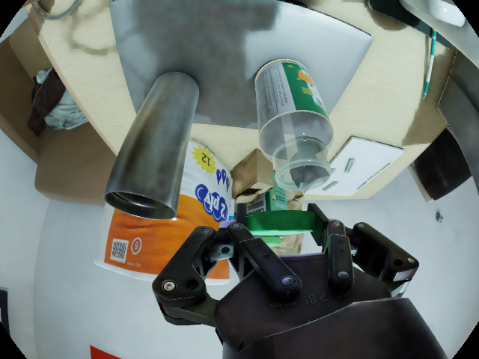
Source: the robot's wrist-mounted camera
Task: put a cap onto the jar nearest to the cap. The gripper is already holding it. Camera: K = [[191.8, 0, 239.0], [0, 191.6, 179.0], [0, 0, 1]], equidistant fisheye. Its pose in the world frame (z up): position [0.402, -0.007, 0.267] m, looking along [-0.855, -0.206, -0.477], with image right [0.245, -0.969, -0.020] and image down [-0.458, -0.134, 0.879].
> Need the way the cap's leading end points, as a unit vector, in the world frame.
[0.15, 0.04, -0.99]
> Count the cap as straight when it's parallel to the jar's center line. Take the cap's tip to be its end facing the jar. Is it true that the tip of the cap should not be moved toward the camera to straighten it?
Yes
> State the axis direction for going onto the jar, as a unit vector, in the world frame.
[0.00, 0.00, -1.00]
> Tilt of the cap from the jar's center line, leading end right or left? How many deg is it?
right, 2.4°
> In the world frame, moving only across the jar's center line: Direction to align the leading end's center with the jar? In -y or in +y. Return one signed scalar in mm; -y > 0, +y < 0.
25
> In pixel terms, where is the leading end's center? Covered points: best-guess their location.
(278, 216)
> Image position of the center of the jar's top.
(303, 179)
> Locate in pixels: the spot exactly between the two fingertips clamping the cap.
(276, 210)
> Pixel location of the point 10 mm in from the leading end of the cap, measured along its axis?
(279, 228)
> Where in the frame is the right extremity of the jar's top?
(330, 176)
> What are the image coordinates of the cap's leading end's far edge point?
(281, 220)
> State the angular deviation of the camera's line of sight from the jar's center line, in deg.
62.9°
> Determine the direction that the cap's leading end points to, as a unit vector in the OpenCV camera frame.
[0.02, -0.94, 0.34]
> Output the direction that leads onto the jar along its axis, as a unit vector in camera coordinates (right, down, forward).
[0.02, -0.88, 0.48]
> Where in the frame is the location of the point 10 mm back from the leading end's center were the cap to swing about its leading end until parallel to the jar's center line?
(279, 228)
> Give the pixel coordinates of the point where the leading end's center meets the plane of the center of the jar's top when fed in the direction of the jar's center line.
(276, 180)
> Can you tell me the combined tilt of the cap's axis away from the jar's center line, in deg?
8.8°
